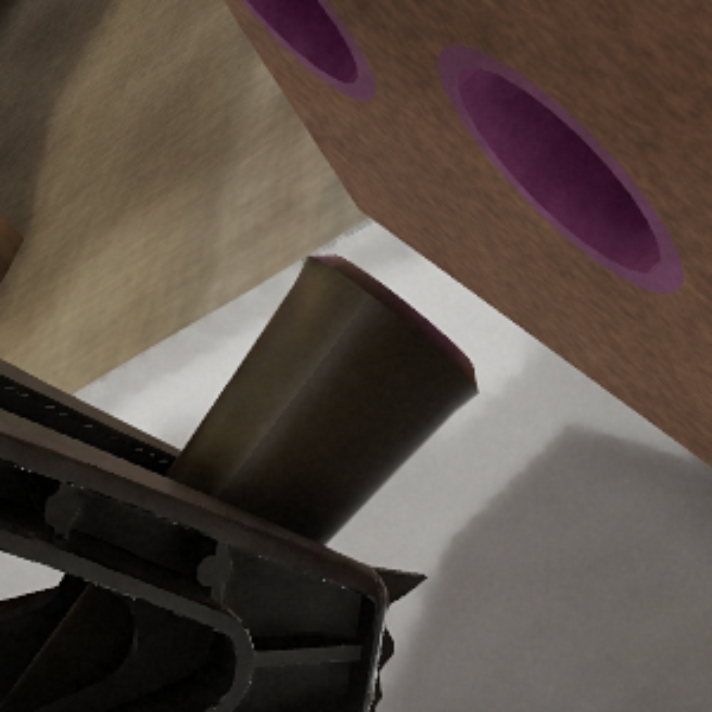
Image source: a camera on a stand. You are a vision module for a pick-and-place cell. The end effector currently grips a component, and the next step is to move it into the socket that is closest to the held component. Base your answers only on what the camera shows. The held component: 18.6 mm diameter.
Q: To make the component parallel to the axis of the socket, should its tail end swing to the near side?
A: Yes
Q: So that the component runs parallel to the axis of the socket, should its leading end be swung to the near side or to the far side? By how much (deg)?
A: Far side, 4°
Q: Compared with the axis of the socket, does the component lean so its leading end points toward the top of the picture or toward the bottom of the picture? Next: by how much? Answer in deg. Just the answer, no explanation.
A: Up, 7°
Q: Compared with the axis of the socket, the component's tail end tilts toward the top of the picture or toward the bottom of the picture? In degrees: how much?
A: Down, 7°
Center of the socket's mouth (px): (556, 171)
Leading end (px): (408, 306)
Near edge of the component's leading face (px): (416, 298)
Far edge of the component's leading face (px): (400, 312)
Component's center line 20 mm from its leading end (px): (260, 487)
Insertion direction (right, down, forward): [0.72, -0.68, 0.09]
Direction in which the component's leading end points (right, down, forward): [0.63, -0.77, 0.04]
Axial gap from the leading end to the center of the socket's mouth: 18 mm
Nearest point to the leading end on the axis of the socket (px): (411, 310)
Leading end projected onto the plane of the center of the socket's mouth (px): (553, 166)
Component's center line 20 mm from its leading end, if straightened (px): (239, 467)
